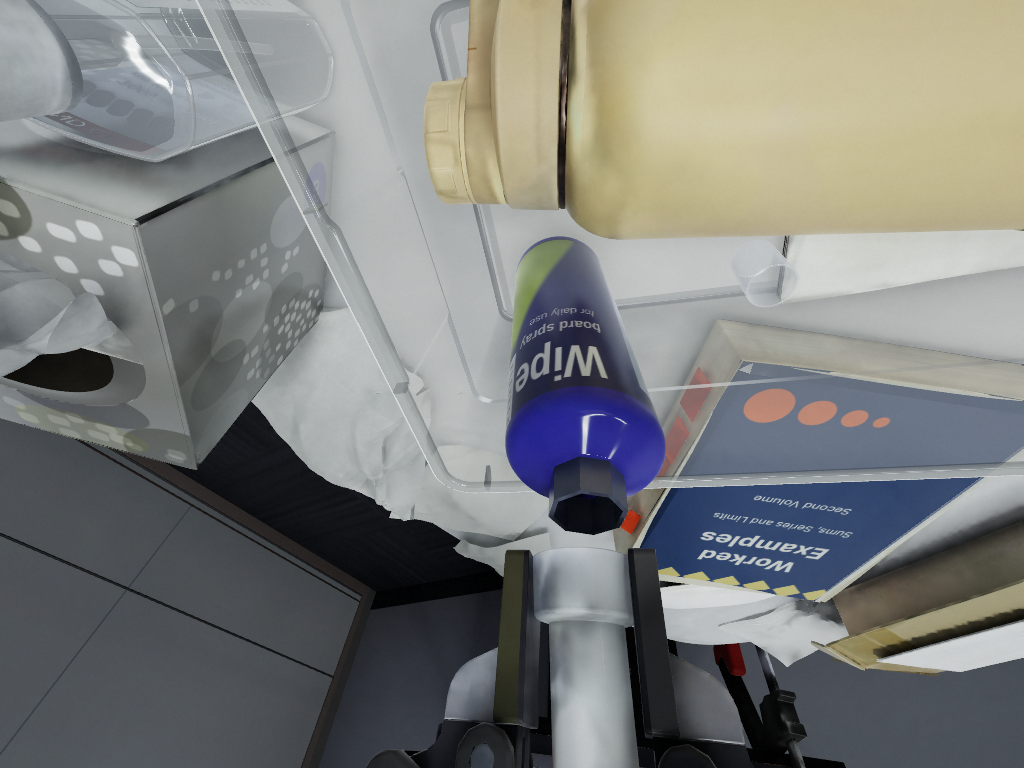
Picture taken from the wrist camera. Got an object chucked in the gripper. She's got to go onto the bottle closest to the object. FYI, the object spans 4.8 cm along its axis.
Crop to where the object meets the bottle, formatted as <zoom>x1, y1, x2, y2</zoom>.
<zoom>380, 318, 830, 768</zoom>
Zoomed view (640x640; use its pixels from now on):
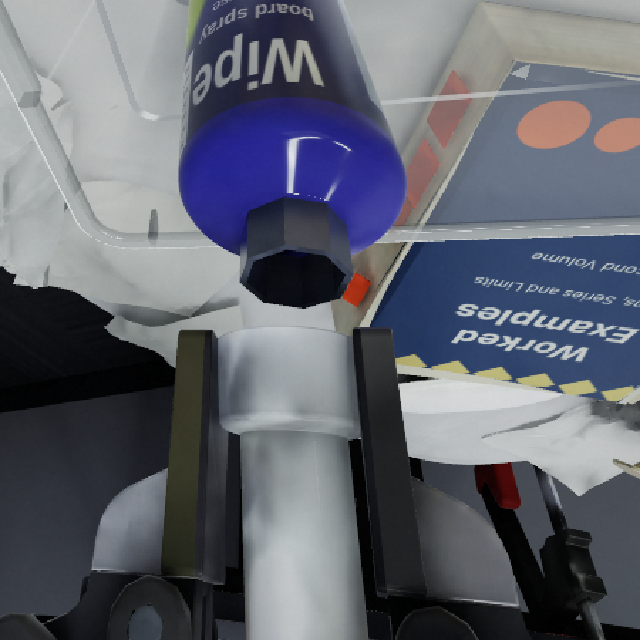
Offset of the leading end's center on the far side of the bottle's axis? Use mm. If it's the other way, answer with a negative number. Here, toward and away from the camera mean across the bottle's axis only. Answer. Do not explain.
8
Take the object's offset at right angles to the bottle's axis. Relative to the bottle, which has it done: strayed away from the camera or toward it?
away
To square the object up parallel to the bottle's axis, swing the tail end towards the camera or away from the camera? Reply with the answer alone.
Towards
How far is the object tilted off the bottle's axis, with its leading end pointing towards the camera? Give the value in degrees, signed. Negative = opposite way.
13.4
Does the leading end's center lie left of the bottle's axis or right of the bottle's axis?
Left
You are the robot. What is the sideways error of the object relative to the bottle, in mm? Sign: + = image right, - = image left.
-2 mm
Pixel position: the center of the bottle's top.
[295, 278]
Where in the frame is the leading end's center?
[287, 344]
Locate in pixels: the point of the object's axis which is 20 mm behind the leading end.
[291, 461]
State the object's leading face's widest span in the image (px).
143
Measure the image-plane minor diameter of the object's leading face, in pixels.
36
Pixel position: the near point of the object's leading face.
[286, 324]
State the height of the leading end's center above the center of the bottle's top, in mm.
10
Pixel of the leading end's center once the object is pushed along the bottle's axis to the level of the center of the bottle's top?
[286, 299]
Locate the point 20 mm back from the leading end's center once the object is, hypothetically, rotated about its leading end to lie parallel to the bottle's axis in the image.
[290, 455]
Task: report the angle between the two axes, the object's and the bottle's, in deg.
13.4
